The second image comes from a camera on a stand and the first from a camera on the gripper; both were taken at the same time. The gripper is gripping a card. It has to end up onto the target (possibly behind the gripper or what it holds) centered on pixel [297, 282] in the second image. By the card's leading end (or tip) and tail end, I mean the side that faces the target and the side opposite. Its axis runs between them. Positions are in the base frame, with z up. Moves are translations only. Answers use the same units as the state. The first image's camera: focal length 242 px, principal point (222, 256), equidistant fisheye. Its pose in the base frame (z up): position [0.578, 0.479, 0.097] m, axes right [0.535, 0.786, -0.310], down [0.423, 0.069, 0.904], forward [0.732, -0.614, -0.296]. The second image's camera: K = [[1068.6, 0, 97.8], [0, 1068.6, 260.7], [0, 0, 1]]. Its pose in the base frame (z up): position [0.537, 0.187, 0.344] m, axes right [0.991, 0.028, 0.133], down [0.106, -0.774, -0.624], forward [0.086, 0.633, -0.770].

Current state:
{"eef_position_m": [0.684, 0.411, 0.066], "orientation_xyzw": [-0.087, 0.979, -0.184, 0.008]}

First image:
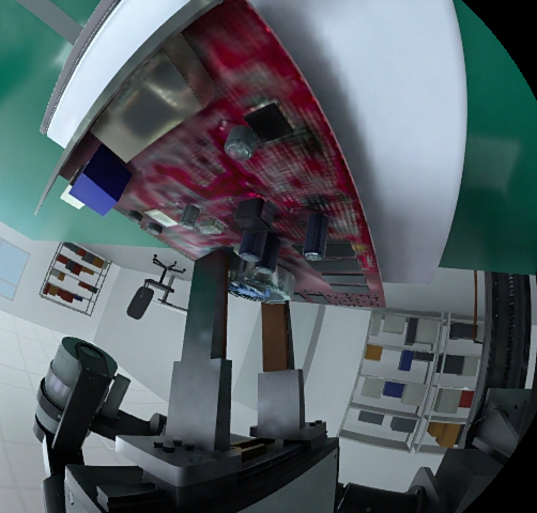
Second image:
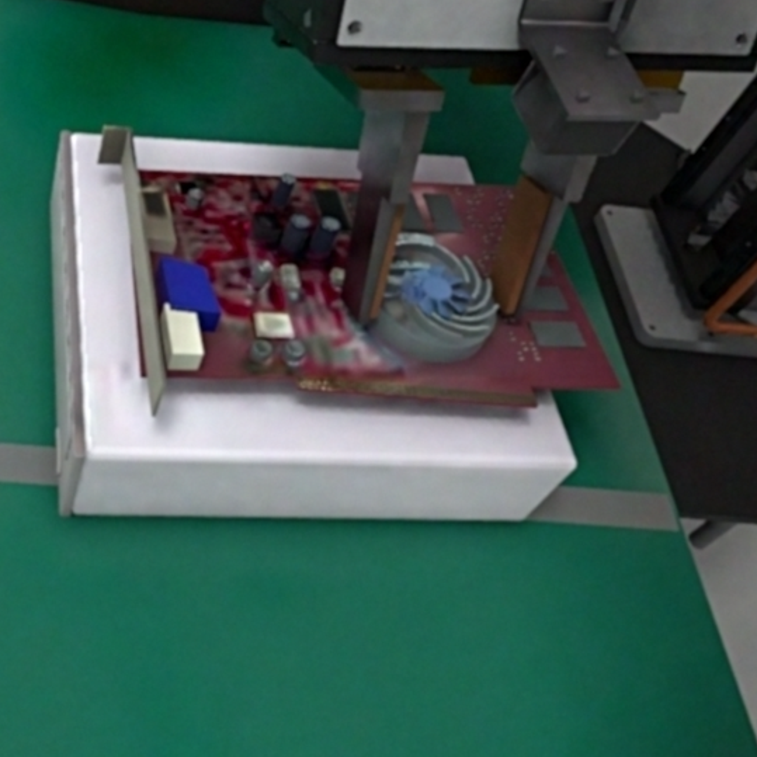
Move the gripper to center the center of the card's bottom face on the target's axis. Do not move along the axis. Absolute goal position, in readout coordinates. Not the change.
[0.669, 0.419, 0.066]
